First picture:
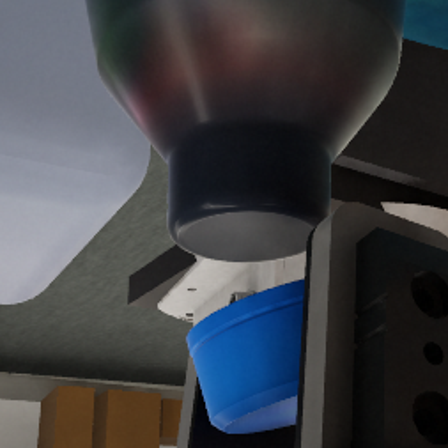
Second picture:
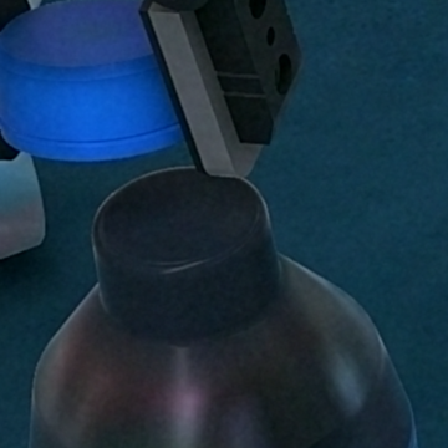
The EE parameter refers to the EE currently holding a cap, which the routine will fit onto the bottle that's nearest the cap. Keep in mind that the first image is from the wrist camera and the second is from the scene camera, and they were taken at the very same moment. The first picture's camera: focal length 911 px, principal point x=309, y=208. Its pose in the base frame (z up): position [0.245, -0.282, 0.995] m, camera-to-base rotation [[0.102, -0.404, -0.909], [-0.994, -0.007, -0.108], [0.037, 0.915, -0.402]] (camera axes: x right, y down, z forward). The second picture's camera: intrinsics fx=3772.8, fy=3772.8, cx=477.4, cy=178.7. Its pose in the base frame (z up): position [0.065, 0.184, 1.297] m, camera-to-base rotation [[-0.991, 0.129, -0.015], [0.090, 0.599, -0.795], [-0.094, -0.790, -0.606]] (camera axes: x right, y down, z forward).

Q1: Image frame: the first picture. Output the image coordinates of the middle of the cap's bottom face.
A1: x=296, y=310
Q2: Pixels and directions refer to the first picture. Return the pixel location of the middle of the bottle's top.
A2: x=249, y=237
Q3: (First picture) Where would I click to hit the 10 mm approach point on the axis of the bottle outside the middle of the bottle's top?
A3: x=250, y=294
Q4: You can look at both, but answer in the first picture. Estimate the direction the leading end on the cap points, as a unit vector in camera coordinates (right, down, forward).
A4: [-0.27, -0.90, 0.34]
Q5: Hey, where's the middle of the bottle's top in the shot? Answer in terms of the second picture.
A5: x=177, y=214
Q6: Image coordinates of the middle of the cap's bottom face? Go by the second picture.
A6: x=110, y=117
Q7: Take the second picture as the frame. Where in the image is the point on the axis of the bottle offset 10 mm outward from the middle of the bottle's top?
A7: x=168, y=163
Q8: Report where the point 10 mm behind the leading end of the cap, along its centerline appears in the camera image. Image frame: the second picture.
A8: x=102, y=58
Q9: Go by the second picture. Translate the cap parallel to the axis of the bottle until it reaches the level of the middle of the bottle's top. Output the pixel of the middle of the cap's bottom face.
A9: x=125, y=195
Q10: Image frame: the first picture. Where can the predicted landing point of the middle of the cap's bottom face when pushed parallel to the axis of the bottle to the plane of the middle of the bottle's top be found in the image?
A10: x=293, y=219
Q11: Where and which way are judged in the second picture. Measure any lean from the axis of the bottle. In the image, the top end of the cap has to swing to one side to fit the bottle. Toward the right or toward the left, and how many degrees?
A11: Toward the left, 3.0°
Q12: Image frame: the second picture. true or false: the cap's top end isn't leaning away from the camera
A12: false
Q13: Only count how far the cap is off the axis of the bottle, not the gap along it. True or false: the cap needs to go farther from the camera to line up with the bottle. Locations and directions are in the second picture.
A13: False
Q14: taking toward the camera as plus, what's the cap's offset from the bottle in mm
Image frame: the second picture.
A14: -7.4 mm
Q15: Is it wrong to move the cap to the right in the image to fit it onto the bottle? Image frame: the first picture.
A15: Yes
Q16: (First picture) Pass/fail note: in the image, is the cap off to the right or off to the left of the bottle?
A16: Off to the right
